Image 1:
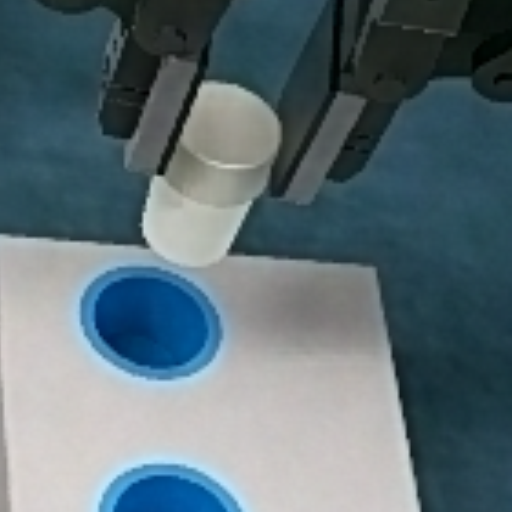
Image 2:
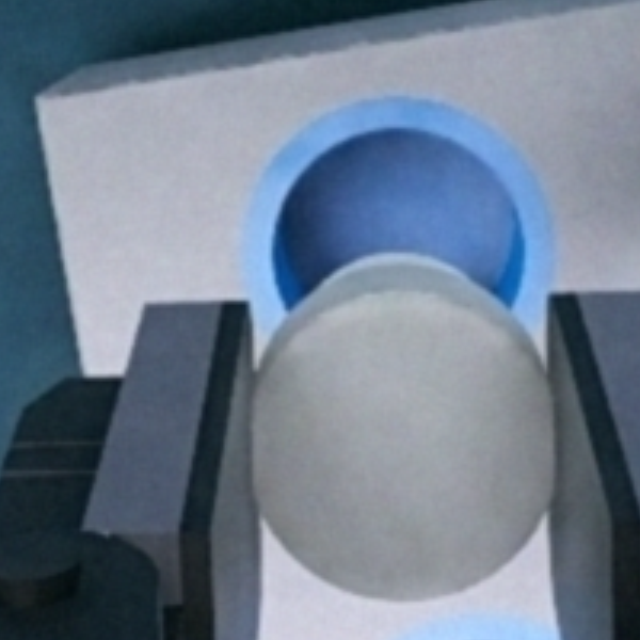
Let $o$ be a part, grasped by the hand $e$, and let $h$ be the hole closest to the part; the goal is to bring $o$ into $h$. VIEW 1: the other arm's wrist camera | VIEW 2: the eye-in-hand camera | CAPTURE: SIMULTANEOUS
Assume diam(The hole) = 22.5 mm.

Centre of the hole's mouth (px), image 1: (150, 321)
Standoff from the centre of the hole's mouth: 3.0 cm

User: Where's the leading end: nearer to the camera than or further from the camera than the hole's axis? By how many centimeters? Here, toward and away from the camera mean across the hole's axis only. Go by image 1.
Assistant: 0.3 cm nearer

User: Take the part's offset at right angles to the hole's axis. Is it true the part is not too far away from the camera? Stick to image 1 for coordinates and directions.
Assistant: Yes

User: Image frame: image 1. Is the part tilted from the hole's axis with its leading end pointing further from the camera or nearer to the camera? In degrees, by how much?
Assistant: 0 degrees
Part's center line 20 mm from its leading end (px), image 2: (401, 414)
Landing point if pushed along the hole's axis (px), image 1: (148, 334)
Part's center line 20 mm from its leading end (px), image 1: (212, 161)
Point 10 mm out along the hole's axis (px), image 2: (399, 272)
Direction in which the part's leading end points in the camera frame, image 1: [-0.22, 0.65, 0.73]
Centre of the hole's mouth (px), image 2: (398, 253)
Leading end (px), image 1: (185, 234)
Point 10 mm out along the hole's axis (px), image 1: (162, 288)

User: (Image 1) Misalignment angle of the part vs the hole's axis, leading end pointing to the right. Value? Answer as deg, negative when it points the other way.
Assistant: 0
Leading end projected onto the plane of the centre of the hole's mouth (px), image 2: (395, 290)
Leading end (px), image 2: (397, 357)

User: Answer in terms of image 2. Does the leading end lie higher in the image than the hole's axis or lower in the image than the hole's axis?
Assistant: Lower
